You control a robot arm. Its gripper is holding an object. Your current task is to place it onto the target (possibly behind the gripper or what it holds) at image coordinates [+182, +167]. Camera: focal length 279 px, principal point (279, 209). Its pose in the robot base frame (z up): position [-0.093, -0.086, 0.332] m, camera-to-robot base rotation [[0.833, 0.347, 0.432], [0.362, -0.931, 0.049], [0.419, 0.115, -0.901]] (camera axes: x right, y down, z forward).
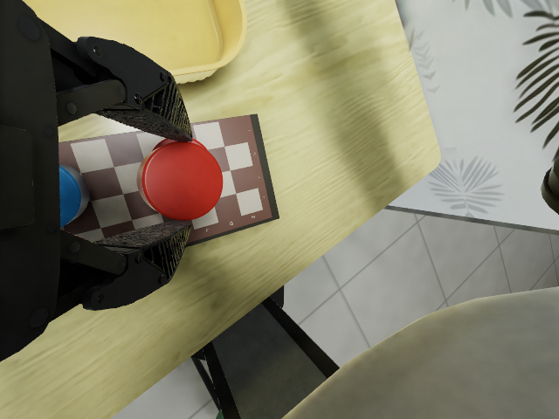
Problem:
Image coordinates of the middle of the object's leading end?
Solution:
(174, 180)

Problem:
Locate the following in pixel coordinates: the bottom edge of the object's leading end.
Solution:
(176, 214)

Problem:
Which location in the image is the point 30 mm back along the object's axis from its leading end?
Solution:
(183, 181)

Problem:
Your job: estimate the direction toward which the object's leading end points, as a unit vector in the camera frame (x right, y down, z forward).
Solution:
[-0.54, -0.10, 0.84]

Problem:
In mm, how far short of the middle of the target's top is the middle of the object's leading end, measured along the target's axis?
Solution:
Unclear when looking along the axis: roughly 0 to 24 mm. A look from the side would help.

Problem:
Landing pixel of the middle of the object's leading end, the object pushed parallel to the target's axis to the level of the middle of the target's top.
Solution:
(172, 180)

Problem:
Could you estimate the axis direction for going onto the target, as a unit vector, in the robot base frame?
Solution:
[0.00, 0.00, -1.00]

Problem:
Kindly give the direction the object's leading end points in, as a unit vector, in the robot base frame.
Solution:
[-0.12, -0.06, -0.99]

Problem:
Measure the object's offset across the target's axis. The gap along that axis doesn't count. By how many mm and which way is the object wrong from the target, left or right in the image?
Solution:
8.7 mm left

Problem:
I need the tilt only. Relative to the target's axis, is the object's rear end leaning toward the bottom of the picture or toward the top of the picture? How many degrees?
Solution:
0°

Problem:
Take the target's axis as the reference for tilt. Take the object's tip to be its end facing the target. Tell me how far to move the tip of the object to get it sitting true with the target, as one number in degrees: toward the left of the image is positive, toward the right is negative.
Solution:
-8°

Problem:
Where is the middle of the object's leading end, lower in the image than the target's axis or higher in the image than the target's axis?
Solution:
lower

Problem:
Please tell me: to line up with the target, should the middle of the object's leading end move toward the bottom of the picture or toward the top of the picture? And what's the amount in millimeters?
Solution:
up, 10.8 mm

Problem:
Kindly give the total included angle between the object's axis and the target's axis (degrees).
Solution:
8°
